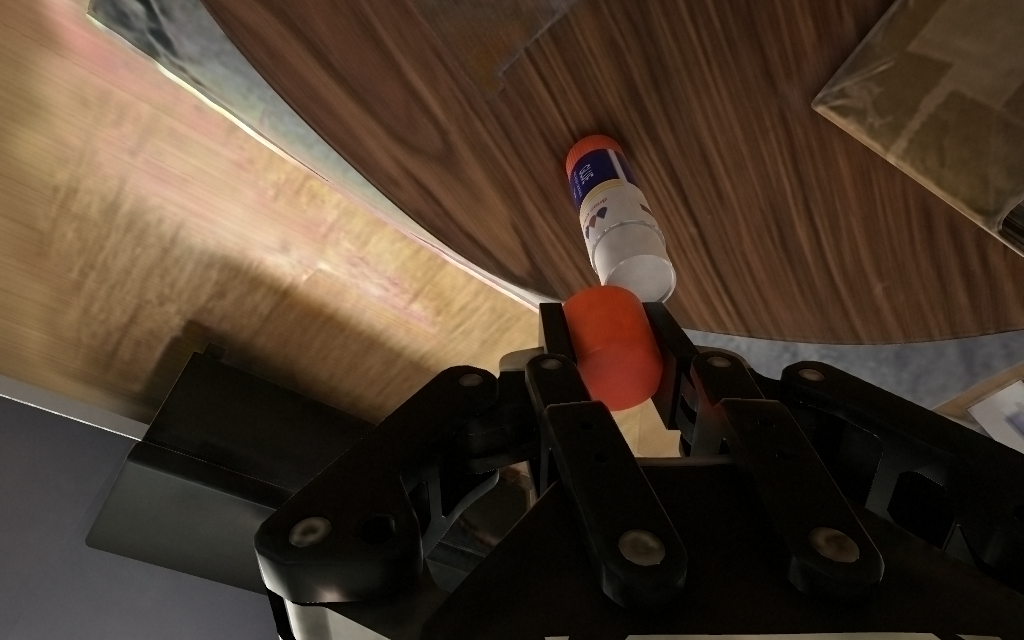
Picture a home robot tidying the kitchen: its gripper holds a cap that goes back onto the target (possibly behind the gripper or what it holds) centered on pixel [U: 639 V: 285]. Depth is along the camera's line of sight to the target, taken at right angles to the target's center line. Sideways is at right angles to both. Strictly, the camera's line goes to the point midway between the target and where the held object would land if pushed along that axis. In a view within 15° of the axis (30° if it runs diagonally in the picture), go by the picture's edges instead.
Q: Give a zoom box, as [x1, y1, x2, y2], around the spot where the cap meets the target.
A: [450, 220, 750, 520]
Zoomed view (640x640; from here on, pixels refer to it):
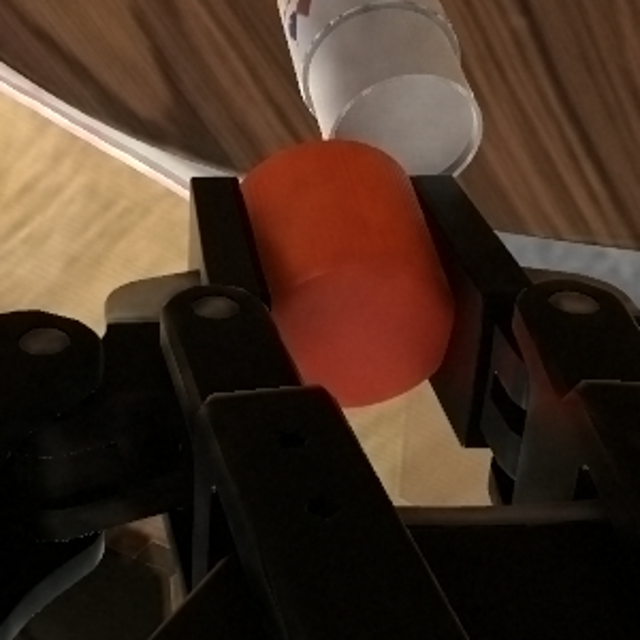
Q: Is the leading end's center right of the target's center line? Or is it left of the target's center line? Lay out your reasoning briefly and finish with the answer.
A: Leading end at [320, 215], target at [405, 139]
Gap along the axis ≈ 17.0 mm
Pushed straight on, it lands at [302, 144]
Its miss has a component of 99.5 px left
Scale that way ≈ 6.64 px/mm
Offset = 99.5 / 6.64 = 15.0 mm
So: Left
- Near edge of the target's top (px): [388, 78]
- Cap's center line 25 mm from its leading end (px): [354, 339]
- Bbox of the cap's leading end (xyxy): [226, 137, 414, 284]
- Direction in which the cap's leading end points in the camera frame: [-0.05, -0.63, 0.78]
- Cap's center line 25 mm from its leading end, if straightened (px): [352, 341]
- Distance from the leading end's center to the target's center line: 15.8 mm
